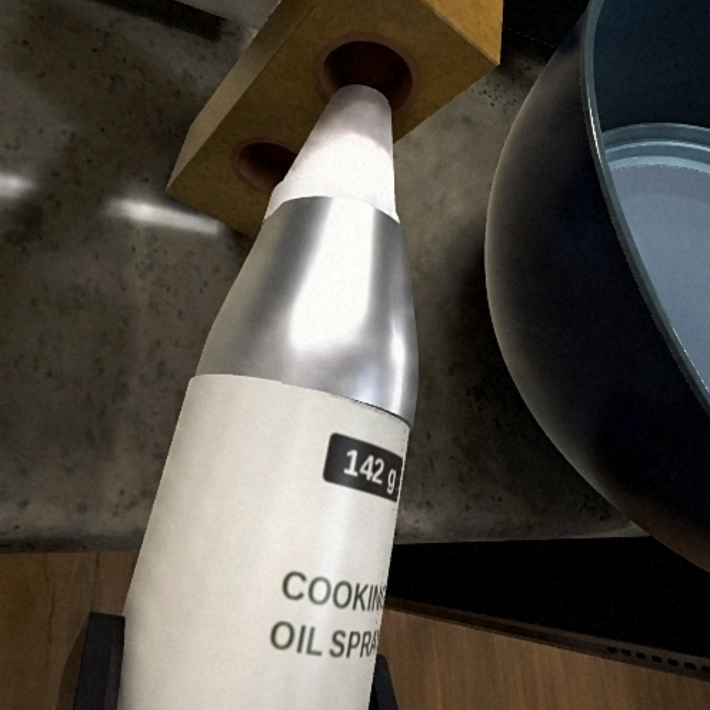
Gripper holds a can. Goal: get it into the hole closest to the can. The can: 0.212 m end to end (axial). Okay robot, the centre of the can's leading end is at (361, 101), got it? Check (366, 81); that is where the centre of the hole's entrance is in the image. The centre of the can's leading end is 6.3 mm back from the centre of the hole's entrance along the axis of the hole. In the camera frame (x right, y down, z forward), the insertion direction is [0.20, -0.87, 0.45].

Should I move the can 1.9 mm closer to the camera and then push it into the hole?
No. Tilt the can's rear end 6.7° closer to the camera, pivoting on its leading end. Then make that move, and slide it straight in.
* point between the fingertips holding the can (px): (231, 641)
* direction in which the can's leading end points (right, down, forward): [0.22, -0.92, 0.34]
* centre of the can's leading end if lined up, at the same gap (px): (362, 96)
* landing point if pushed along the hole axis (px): (364, 86)
